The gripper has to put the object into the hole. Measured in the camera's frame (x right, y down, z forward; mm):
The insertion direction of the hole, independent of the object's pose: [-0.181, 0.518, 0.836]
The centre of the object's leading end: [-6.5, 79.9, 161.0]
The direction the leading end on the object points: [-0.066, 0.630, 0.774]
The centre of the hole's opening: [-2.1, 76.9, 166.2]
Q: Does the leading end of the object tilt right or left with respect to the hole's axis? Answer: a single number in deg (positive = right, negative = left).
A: 7

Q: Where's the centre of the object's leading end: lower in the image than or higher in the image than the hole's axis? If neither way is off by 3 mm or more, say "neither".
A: lower

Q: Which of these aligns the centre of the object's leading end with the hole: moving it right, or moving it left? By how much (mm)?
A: 4.8 mm right

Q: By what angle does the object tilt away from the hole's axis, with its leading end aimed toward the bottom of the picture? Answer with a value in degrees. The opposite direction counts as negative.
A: 7
